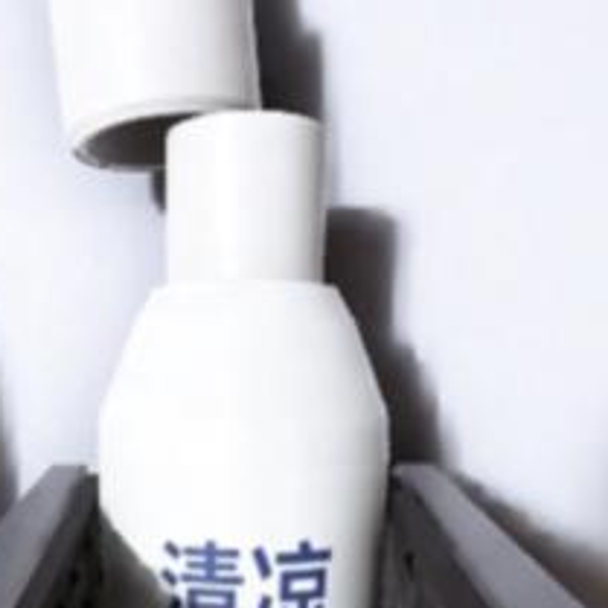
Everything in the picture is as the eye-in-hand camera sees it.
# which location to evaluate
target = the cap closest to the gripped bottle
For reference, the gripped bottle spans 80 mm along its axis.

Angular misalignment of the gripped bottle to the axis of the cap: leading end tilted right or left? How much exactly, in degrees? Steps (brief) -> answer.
Leading end at [246, 133]
30 mm back along its center line: [241, 474]
If it were straight, that would be at [272, 473]
The difference has a component of 30.7 px left
At about 10.1 px/mm, that's 30.7 / 10.1 = 3.0 mm
Its back end leans asin(3.0 / 30) = 6° that way, so its leading end points right
Answer: 6° right
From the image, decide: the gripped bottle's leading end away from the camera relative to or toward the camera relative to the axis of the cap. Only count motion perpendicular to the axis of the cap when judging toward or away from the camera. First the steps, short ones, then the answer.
Leading end at [246, 133], cap at [164, 143]
Gap along the axis ≈ 1.3 mm
Pushed straight in, it lands at [245, 117]
Its miss has a component of 16.0 px toward the camera
Scale that way ≈ 3.49 px/mm
Offset = 16.0 / 3.49 = 4.6 mm
Answer: Toward
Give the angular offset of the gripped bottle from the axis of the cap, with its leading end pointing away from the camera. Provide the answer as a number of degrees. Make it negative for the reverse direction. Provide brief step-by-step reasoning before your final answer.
If it were straight, the gripped bottle would be seen about 75° from end-on
It's seen about 76° from end-on
Its back end leans 76 - 75 = 1° away from the camera, so its leading end points toward the camera
Answer: -1
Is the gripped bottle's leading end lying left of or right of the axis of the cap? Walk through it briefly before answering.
Leading end at [246, 133], cap at [164, 143]
Gap along the axis ≈ 1.3 mm
Pushed straight in, it lands at [245, 117]
Its miss has a component of 83.1 px right
Scale that way ≈ 10.93 px/mm
Offset = 83.1 / 10.93 = 7.6 mm
Answer: Right
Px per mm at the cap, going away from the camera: 3.3
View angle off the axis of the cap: 75°
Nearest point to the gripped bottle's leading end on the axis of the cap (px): [166, 159]
